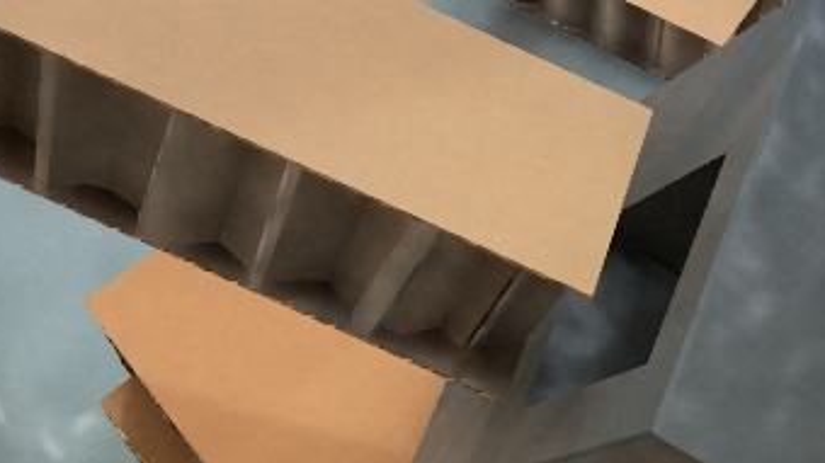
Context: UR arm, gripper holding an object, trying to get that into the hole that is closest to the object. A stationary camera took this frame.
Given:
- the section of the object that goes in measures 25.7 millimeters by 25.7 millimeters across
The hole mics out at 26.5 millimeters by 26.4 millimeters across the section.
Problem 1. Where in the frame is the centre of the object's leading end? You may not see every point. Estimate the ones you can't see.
(575, 262)
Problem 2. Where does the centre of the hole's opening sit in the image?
(618, 287)
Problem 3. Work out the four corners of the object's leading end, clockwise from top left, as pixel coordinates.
(653, 110), (592, 296), (503, 404), (561, 235)
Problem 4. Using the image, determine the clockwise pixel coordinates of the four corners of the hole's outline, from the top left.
(594, 225), (727, 151), (647, 363), (520, 410)
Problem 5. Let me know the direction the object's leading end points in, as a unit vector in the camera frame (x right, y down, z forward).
[0.91, 0.41, 0.04]
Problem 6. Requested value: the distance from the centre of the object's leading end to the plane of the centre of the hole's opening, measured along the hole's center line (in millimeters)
5.8
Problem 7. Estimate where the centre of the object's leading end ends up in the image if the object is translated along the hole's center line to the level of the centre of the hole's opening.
(617, 287)
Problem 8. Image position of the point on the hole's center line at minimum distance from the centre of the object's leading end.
(576, 262)
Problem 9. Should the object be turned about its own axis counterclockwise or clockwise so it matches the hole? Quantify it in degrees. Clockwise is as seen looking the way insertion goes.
10 deg clockwise
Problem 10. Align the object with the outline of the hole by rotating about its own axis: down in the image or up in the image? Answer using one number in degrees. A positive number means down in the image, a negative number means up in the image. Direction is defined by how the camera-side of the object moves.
10
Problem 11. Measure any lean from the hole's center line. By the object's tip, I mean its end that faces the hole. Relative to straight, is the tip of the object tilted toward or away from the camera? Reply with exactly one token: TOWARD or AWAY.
TOWARD
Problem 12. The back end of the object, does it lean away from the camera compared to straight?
Yes
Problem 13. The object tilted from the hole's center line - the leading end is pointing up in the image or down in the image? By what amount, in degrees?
7 deg up
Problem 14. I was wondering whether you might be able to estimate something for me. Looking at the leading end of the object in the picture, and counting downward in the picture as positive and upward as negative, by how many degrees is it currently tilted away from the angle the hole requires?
-7°
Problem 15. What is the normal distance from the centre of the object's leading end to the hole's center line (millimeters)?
0.3
